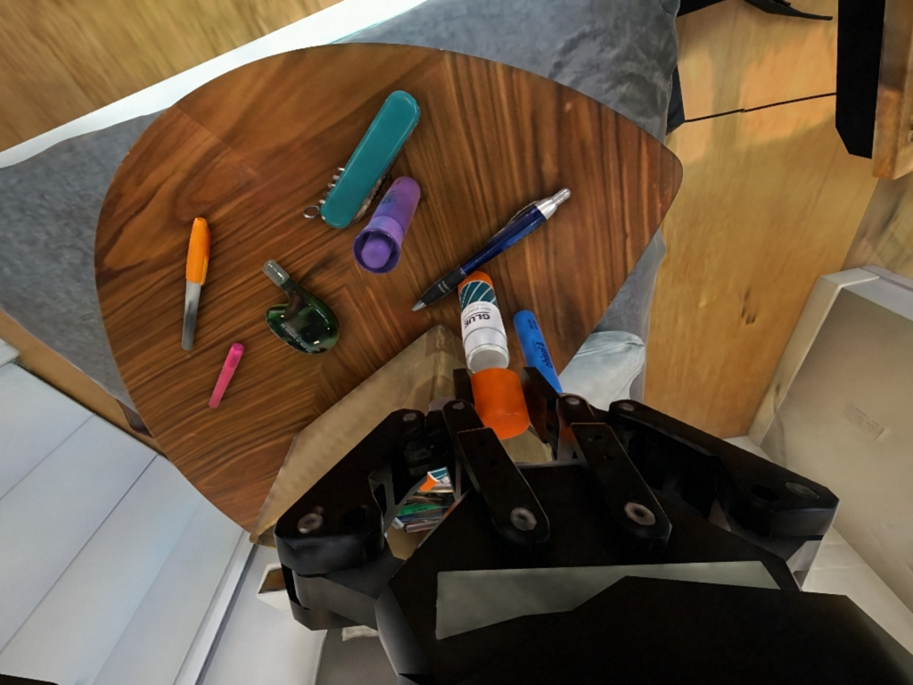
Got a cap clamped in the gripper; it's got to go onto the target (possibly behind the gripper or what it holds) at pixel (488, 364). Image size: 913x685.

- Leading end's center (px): [492, 383]
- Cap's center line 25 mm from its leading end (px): [500, 427]
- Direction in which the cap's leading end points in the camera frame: [-0.06, -0.75, 0.66]
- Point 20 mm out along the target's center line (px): [492, 388]
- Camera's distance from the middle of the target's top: 18.5 cm
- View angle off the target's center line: 40 degrees
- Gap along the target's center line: 17 mm
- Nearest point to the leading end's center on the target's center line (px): [492, 385]
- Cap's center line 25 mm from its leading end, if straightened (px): [498, 420]
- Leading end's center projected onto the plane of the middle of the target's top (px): [489, 361]

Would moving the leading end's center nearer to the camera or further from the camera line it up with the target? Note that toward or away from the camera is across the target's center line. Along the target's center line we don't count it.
Further

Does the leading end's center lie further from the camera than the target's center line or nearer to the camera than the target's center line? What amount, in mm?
Nearer, 2 mm

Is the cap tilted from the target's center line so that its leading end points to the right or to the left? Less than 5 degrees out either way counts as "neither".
neither

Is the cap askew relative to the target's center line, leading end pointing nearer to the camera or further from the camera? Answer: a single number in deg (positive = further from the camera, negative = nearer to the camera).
-13
